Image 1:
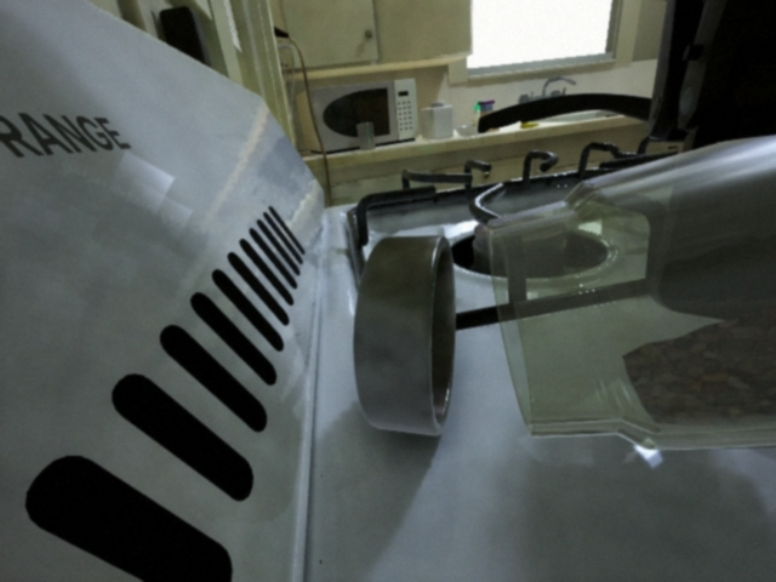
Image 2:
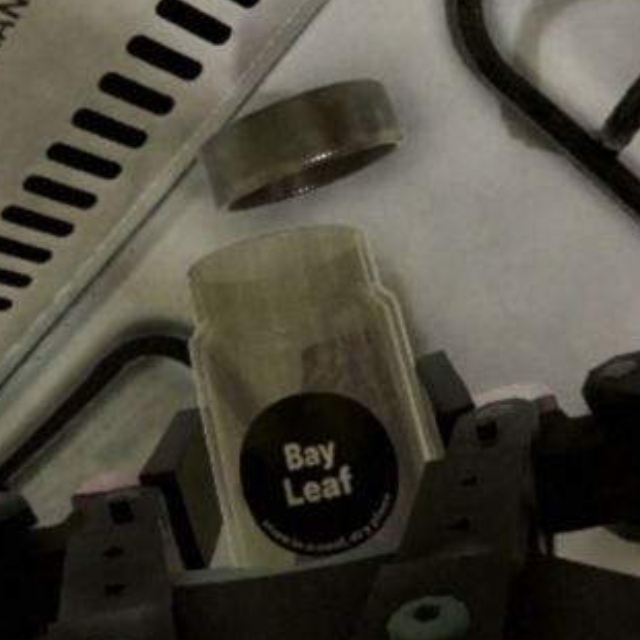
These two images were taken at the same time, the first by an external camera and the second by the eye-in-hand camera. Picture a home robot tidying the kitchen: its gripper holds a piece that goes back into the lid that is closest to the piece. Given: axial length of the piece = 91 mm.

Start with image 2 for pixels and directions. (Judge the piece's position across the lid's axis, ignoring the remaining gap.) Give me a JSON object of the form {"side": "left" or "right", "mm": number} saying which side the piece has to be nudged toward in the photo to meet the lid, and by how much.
{"side": "right", "mm": 13}
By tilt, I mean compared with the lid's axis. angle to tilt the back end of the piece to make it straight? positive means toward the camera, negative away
-12°
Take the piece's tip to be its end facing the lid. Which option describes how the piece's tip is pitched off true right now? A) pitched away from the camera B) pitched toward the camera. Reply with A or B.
A
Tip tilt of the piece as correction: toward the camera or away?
As correction, the tip should be tilted 12° toward the camera.
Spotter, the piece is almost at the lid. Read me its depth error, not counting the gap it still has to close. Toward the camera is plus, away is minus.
+4 mm
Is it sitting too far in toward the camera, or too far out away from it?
Too far in toward the camera
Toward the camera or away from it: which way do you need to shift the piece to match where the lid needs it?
Away
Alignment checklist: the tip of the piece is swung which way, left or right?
right
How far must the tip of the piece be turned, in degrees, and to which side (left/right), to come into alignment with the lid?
6 degrees, left
